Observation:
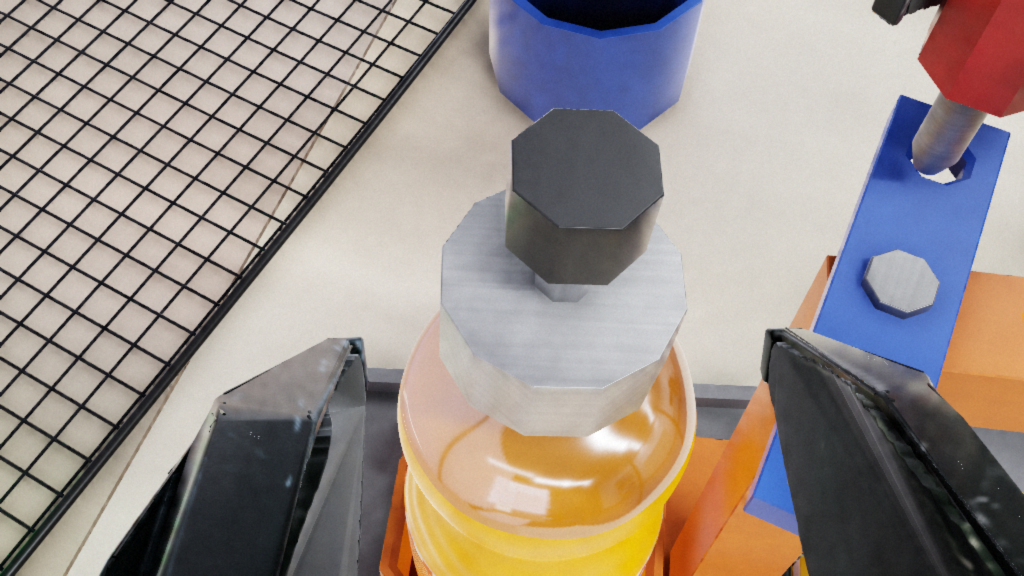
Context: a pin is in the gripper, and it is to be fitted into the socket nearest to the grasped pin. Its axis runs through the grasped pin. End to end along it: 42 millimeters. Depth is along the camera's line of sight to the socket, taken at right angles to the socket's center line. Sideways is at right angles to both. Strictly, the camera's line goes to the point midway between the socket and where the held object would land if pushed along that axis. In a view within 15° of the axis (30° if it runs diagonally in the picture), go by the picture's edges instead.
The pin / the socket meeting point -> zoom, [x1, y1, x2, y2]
[674, 0, 1024, 350]
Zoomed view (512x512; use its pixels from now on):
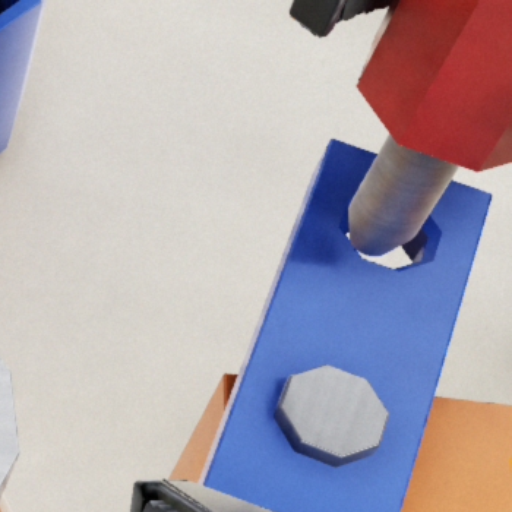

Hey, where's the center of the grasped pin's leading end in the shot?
(369, 241)

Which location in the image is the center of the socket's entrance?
(390, 229)

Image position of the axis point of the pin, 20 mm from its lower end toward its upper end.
(450, 107)

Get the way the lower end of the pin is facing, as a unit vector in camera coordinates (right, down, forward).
[-0.02, 0.51, 0.86]

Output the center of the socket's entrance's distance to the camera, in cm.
17.7 cm

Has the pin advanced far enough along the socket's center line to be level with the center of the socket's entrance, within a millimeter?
no

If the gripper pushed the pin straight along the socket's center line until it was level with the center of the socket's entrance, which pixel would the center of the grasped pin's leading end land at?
(351, 271)

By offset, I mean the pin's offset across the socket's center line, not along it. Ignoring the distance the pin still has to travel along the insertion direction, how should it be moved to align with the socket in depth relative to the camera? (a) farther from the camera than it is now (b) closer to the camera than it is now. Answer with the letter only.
a

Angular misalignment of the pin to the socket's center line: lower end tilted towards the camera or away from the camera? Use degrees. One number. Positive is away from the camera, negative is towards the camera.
-1

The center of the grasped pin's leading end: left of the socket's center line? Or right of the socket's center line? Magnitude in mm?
1 mm left

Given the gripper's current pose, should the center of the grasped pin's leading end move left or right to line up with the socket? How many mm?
1 mm right
